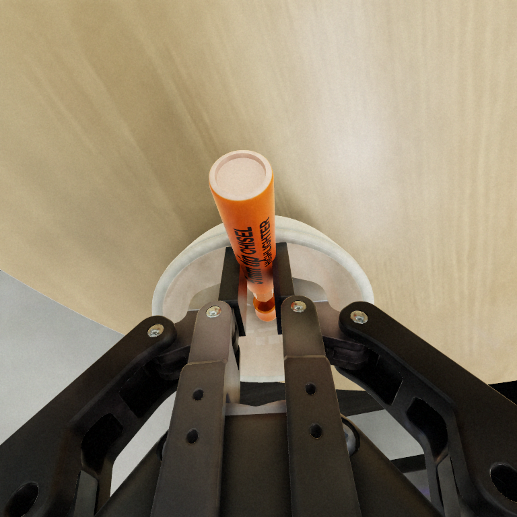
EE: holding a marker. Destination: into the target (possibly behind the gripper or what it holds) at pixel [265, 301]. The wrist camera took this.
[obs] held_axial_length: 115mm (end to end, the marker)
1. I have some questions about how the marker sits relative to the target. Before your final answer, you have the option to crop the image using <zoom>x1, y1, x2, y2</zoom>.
<zoom>210, 250, 310, 350</zoom>
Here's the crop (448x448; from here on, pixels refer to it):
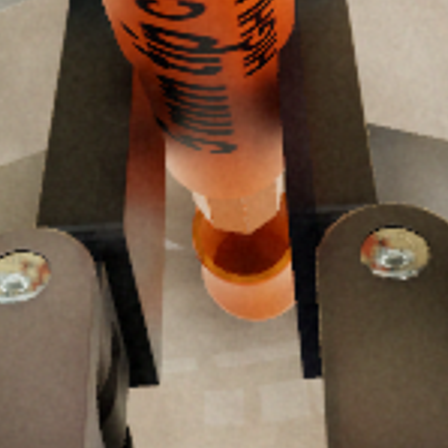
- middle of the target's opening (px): (245, 229)
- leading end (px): (238, 190)
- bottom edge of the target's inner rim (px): (246, 276)
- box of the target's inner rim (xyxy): [199, 185, 291, 275]
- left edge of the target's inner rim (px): (198, 230)
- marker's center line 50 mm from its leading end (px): (214, 65)
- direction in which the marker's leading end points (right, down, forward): [0.07, 0.39, 0.92]

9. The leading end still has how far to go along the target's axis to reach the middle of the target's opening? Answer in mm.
Hard to tell from nearly end-on: about 4 to 25 mm. A side view would settle it.
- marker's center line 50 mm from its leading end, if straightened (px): (211, 65)

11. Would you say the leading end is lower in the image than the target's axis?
no

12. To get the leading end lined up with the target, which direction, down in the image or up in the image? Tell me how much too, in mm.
down, 2 mm
